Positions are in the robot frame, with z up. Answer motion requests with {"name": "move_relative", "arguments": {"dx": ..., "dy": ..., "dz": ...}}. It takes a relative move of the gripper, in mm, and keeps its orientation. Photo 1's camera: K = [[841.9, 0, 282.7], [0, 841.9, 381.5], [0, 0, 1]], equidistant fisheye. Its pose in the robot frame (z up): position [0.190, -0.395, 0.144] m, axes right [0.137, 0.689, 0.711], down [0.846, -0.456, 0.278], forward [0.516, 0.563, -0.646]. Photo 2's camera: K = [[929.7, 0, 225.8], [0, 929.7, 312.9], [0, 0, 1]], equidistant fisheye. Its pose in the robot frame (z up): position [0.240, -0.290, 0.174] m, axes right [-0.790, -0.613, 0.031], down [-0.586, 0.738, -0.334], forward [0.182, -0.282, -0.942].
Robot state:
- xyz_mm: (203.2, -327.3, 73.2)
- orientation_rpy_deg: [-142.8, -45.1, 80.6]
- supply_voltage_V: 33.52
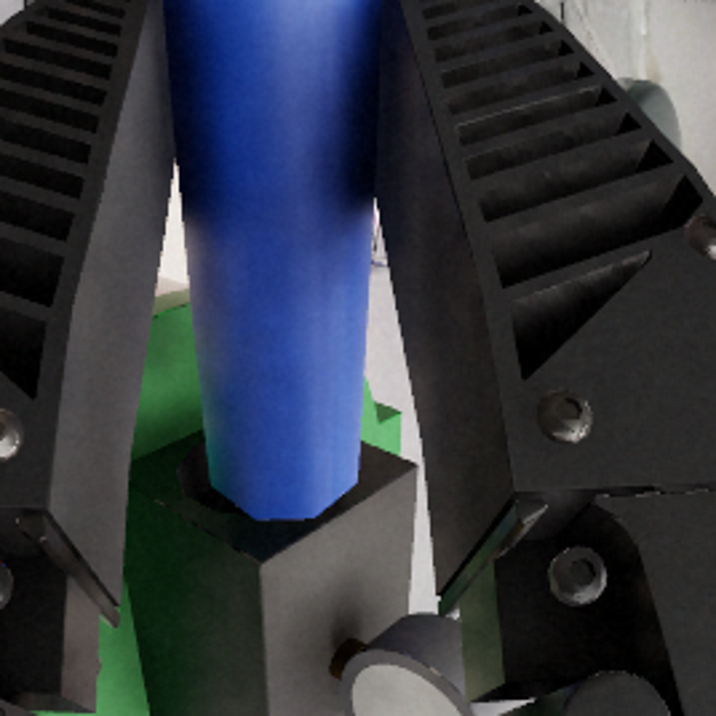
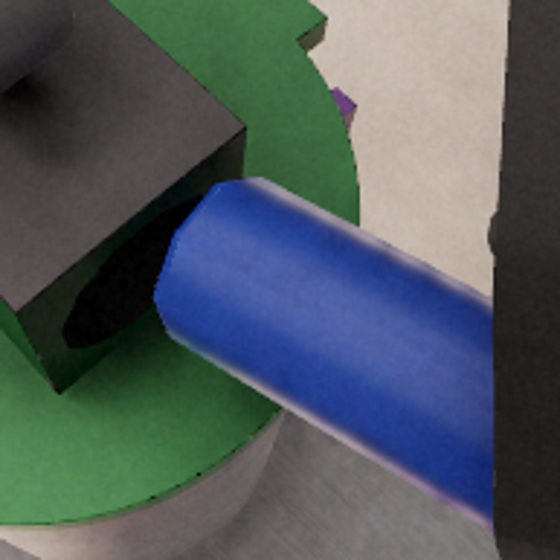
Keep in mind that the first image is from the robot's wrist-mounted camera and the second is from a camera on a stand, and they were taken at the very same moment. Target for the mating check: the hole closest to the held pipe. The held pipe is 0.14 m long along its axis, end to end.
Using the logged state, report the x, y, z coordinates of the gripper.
(203.2, -327.3, 73.2)
